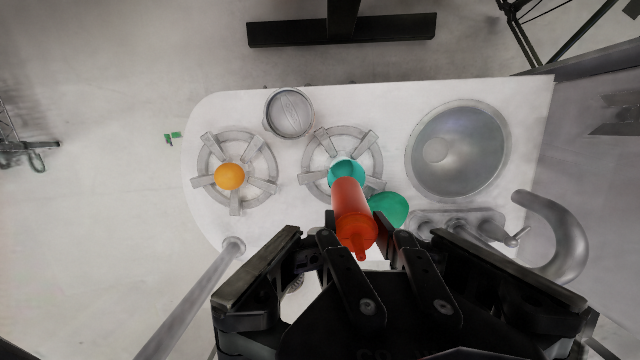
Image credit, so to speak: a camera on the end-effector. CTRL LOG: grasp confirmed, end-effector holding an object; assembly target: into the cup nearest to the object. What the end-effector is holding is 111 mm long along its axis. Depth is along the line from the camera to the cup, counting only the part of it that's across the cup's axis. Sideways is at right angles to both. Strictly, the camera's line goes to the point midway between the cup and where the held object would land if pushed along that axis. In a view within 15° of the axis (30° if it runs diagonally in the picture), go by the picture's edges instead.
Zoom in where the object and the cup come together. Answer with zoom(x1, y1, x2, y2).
zoom(260, 140, 410, 290)
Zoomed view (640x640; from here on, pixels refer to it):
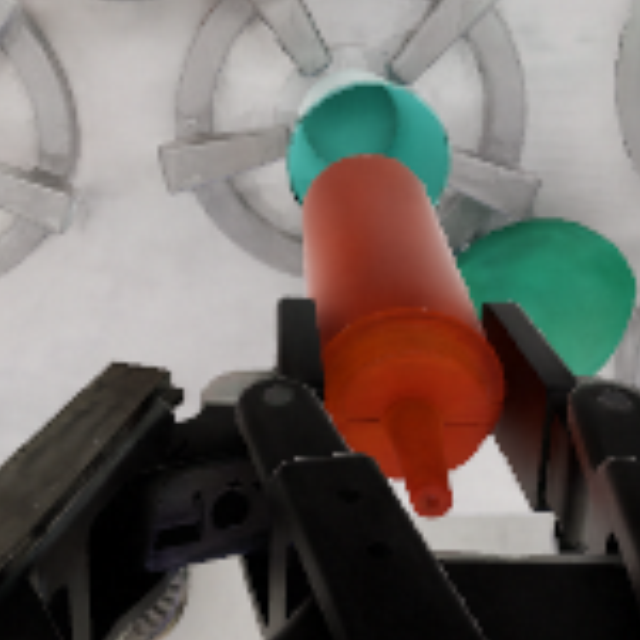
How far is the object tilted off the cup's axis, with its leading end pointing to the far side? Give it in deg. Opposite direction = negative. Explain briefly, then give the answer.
If it were straight, the object would be seen about 18° from end-on
It's seen about 23° from end-on
Its back end leans 23 - 18 = 5° to the far side, so its leading end points to the near side
So: -5
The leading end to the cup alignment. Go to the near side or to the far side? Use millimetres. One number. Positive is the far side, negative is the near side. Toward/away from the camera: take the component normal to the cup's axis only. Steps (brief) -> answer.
Leading end at (365, 213), cup at (368, 162)
Gap along the axis ≈ 20.7 mm
Pushed straight in, it lands at (358, 192)
Its miss has a component of 24.5 px to the far side
Scale that way ≈ 3.27 px/mm
Offset = 24.5 / 3.27 = 7.5 mm
So: -7.5
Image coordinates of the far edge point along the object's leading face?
(386, 266)
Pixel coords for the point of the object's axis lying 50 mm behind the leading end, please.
(385, 302)
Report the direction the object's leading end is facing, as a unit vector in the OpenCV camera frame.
[0.03, -0.34, 0.94]
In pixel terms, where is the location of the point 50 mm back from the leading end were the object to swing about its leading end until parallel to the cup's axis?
(388, 280)
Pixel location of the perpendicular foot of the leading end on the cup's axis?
(376, 180)
